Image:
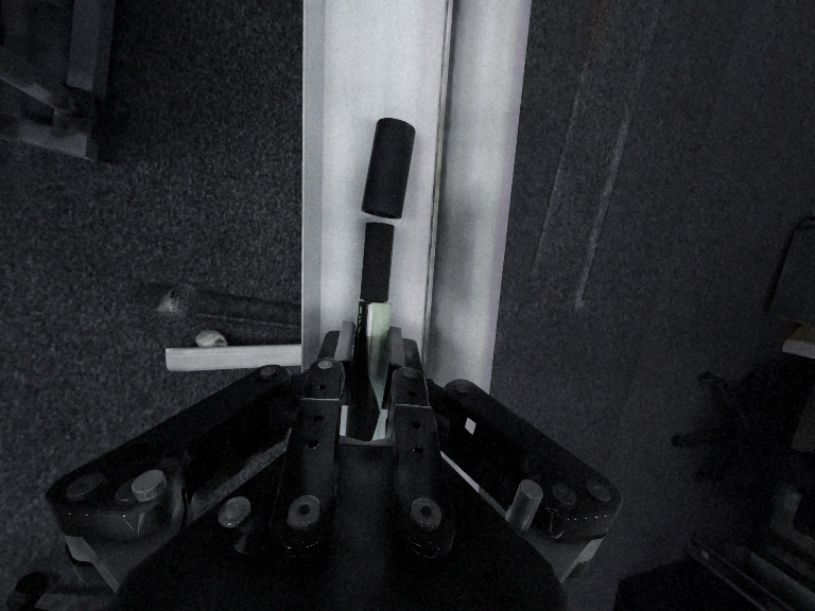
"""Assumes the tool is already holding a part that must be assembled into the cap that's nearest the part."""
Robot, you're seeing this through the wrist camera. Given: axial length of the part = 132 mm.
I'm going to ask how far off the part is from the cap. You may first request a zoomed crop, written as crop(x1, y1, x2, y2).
crop(320, 180, 470, 330)
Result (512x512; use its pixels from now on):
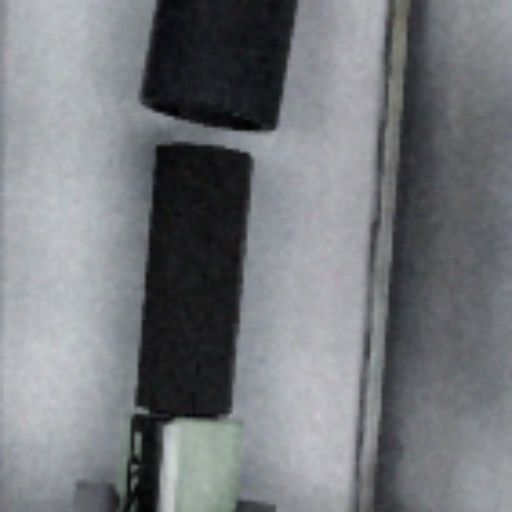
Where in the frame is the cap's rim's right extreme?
[263, 128]
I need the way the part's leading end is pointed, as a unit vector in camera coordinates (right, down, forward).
[0.09, -0.99, -0.08]
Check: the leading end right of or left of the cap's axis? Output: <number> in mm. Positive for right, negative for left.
1
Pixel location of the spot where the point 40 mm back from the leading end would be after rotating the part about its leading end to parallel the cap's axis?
[156, 433]
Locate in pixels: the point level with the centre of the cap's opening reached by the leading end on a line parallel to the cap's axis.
[210, 121]
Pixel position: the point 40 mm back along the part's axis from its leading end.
[181, 438]
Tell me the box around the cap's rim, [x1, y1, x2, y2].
[151, 102, 263, 130]
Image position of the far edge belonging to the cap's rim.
[206, 124]
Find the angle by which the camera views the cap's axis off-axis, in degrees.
82°
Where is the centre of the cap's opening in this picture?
[207, 116]
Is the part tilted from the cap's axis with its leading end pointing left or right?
Left
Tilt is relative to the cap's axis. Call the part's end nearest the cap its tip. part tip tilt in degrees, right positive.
-5
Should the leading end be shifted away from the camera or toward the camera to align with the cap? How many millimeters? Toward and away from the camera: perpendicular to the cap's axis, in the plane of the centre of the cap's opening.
Hard to tell from this view: probably between 6 mm toward and 9 mm away. I'd look again from closer, or from another side.
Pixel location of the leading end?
[205, 152]
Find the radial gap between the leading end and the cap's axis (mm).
4 mm
